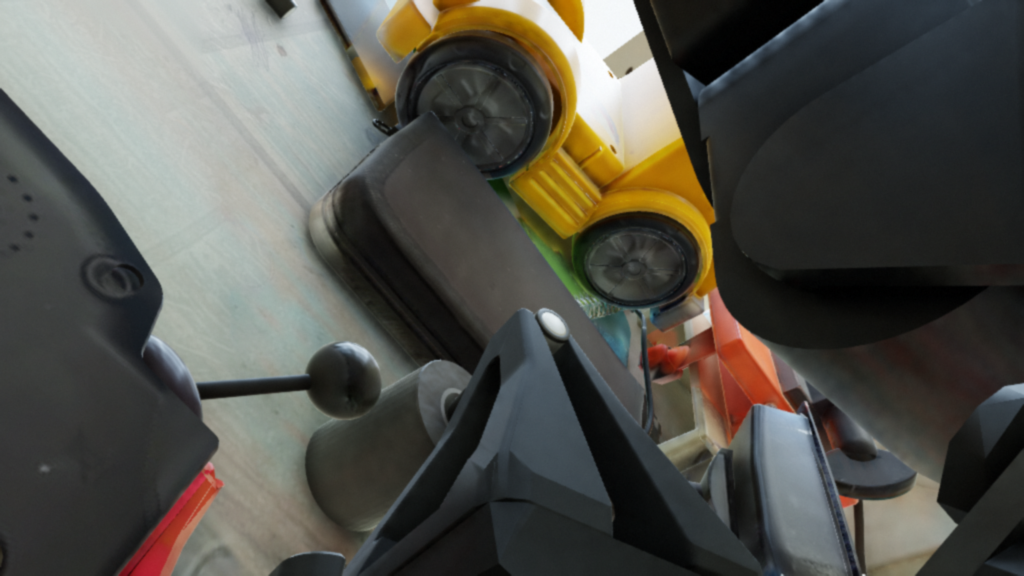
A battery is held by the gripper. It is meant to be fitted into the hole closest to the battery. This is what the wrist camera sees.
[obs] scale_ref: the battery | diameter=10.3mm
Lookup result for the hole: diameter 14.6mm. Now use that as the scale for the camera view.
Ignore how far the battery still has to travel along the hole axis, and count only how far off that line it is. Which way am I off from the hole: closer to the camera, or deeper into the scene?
Closer to the camera.
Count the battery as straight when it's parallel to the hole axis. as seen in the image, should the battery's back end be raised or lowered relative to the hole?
it should be lowered.
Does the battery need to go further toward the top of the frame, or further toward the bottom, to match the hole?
Further toward the top
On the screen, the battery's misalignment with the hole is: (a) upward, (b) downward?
(b) downward
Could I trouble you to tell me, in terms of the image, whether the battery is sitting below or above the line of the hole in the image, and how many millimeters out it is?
Below, 0.8 mm
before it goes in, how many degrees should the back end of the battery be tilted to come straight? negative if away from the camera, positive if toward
-9°
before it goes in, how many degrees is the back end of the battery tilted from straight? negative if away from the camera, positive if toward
+9°
